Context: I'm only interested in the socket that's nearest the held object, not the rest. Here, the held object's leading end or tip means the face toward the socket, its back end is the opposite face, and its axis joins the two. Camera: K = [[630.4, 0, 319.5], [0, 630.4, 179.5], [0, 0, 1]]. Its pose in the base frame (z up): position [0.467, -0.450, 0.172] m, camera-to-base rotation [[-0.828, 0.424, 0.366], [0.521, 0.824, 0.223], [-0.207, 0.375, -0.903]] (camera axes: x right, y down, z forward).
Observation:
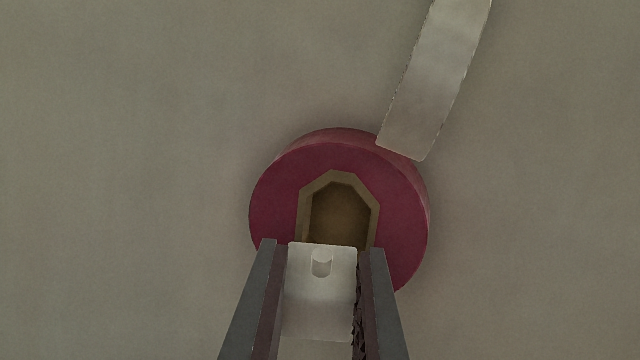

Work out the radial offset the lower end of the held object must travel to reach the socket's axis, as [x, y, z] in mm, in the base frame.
[0.1, 0.1, 0.0]
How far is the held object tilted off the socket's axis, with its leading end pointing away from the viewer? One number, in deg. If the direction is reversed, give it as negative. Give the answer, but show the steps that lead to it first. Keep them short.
Leading end at (320, 264)
10 mm back along its center line: (318, 296)
If it were straight, that would be at (312, 285)
The difference has a component of 9.4 px away from the viewer
At about 3.43 px/mm, that's 9.4 / 3.43 = 2.7 mm
Its back end leans asin(2.7 / 10) = 16° that way, so its leading end points toward the viewer
So: -16
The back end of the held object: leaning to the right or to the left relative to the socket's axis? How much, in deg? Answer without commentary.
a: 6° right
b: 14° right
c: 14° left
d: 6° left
b
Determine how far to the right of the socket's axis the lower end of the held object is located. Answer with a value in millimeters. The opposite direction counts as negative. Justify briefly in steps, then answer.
Leading end at (320, 264), socket at (335, 229)
Gap along the axis ≈ 20.4 mm
Pushed straight in, it lands at (335, 229)
Its miss has a component of 0.2 px to the right
Scale that way ≈ 3.51 px/mm
Offset = 0.2 / 3.51 = 0.1 mm
So: 0.1
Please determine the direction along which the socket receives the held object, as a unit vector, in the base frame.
[0.00, 0.00, -1.00]
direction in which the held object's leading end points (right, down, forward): [0.06, -0.67, 0.74]
